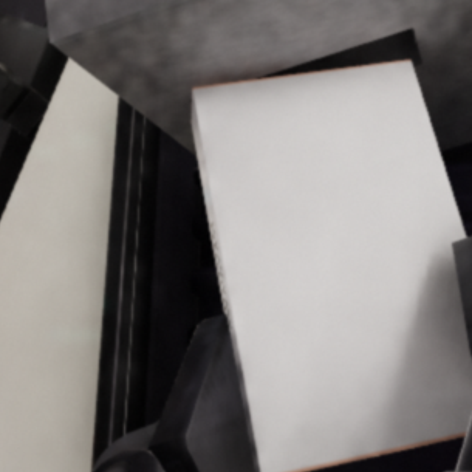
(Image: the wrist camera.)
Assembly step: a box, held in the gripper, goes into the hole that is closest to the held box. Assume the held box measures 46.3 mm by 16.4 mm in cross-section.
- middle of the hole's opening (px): (308, 81)
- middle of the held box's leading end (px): (299, 90)
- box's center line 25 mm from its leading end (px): (325, 200)
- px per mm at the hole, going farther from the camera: 2.0
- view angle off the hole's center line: 65 deg
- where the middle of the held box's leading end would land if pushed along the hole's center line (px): (298, 86)
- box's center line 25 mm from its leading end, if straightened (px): (326, 200)
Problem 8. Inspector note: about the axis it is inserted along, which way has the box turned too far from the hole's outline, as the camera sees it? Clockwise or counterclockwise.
clockwise
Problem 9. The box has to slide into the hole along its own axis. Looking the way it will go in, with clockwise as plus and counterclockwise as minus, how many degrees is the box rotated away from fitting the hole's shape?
+23°
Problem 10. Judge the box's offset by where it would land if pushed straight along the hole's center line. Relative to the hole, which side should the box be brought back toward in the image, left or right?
Right
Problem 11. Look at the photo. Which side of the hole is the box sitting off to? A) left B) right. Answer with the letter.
A
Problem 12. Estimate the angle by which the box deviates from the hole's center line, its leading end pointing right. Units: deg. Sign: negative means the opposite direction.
0
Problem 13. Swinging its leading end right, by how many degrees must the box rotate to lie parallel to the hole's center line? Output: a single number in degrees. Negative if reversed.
0
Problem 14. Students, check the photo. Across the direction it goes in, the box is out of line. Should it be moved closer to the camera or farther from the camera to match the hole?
Closer
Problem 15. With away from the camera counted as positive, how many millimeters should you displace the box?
-1.2 mm
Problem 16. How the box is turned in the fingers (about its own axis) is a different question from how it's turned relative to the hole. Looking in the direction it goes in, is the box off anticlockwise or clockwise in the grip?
clockwise
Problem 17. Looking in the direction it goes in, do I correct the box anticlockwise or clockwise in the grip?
anticlockwise
